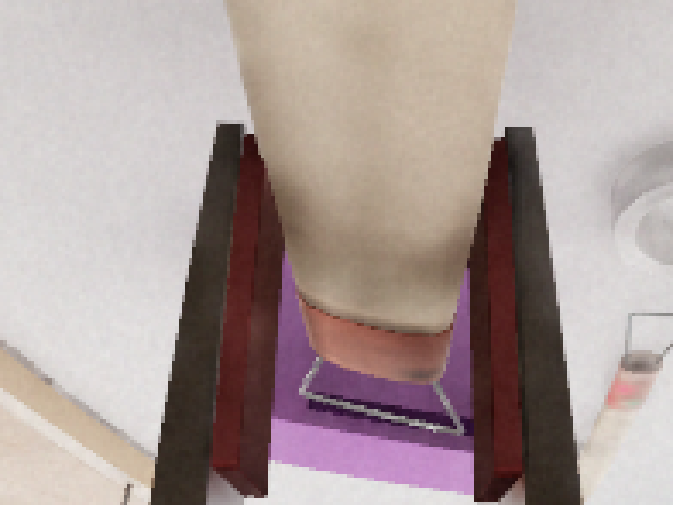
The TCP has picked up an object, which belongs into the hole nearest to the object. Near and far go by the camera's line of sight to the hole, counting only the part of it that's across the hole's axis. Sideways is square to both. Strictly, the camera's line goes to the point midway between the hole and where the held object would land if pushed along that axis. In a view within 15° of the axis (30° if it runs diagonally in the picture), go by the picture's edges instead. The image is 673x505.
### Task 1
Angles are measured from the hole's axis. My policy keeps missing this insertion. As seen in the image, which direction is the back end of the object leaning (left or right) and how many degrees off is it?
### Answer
Left, 5 degrees
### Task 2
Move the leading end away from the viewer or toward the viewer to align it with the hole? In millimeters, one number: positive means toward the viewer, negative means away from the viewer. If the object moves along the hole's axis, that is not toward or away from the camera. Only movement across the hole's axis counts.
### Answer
-5
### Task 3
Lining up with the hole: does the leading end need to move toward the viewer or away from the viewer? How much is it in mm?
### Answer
away, 5 mm
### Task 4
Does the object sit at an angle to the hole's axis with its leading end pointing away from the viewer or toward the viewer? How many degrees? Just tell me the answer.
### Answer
away, 10 degrees
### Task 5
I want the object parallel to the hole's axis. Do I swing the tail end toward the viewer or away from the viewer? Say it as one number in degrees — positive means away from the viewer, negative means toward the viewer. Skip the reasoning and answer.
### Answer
+10
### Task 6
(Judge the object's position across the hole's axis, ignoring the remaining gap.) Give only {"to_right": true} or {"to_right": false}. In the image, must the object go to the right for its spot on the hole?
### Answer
{"to_right": true}
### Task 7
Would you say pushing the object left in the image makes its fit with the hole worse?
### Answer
Yes
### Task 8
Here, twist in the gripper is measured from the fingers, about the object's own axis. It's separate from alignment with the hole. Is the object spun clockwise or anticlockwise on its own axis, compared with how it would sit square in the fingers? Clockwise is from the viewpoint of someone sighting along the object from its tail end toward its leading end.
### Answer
clockwise
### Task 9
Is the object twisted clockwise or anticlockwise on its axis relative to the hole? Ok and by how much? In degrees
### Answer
clockwise, 7 degrees
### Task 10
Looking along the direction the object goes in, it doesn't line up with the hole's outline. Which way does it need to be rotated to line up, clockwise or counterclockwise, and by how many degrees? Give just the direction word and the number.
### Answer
counterclockwise 7
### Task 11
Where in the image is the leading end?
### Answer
(381, 414)
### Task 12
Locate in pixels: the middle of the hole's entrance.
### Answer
(395, 415)
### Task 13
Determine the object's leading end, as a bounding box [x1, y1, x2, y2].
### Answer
[301, 393, 462, 434]
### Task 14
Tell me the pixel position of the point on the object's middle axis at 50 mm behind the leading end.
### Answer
(378, 356)
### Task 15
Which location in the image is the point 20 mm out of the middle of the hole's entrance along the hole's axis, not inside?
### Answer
(408, 386)
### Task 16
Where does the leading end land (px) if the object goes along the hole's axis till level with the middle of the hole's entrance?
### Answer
(376, 426)
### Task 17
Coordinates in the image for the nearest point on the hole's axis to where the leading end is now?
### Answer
(400, 404)
